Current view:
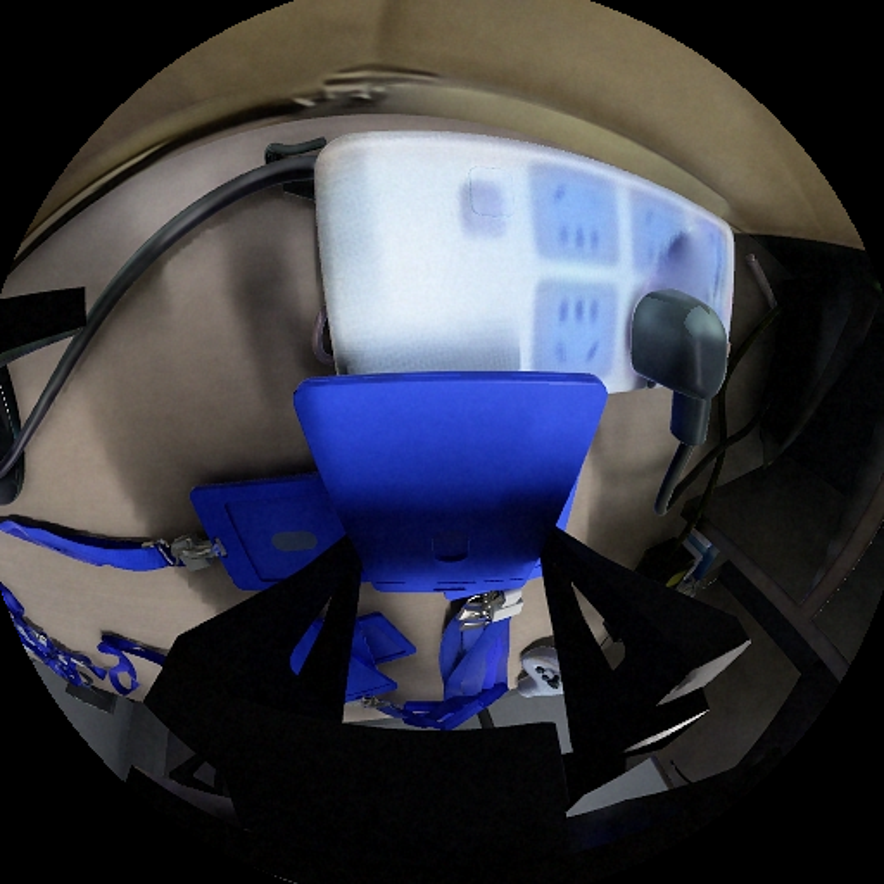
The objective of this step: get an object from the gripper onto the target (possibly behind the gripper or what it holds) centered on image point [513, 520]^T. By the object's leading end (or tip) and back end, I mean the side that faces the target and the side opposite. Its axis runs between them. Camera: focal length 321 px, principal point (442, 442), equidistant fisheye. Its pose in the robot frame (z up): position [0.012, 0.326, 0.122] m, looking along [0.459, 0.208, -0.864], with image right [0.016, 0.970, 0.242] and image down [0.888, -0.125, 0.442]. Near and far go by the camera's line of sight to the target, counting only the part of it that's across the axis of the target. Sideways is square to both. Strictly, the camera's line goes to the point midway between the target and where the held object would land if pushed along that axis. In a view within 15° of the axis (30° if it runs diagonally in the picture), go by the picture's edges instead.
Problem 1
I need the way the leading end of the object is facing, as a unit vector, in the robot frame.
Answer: [-0.27, 0.22, -0.94]
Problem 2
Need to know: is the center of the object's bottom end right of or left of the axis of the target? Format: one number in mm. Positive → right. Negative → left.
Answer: -21.5
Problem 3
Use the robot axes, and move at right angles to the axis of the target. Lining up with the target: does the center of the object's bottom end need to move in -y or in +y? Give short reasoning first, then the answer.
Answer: Move right ≈ 21.5 mm, along [-0.42, 0.91, 0.00]
Move away from the camera ≈ 46.0 mm, along [0.91, 0.42, 0.00]
y: 21.5 × 0.91 + 46.0 × 0.42 = 38.9 mm
Final answer: +y
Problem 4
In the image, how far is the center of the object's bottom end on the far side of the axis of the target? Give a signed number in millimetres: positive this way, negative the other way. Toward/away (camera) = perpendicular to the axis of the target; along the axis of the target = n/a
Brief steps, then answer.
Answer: Leading end at (450, 521), target at (513, 520)
Gap along the axis ≈ 27.5 mm
Pushed straight on, it lands at (432, 476)
Its miss has a component of 77.8 px towards the camera
Scale that way ≈ 1.69 px/mm
Offset = 77.8 / 1.69 = 46.0 mm
Final answer: -46.0
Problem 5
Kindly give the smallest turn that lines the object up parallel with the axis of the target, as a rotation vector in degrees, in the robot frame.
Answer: [-13, -16, 0]
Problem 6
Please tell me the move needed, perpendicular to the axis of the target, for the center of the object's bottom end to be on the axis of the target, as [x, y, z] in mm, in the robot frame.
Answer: [32.5, 39.0, 0.0]
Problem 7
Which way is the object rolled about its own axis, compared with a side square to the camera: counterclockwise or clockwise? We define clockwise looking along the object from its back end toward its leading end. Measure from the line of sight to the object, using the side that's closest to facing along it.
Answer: Clockwise
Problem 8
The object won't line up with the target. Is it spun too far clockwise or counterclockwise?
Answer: It's spun 2° too far counterclockwise.
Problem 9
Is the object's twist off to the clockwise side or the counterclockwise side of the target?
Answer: counterclockwise
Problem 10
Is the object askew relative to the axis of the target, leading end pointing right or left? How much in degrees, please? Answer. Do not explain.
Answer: Right, 18°
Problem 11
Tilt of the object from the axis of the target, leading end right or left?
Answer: Right
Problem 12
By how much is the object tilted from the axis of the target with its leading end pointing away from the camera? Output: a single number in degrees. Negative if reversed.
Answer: -9
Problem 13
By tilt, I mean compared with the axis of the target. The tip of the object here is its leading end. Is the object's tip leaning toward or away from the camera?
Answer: It's leaning toward the camera.
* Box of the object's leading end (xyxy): [293, 372, 605, 583]
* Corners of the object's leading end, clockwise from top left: (293, 377), (605, 372), (522, 580), (376, 583)
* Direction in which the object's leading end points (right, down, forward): [-0.02, -0.68, 0.73]
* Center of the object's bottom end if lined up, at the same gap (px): (539, 560)
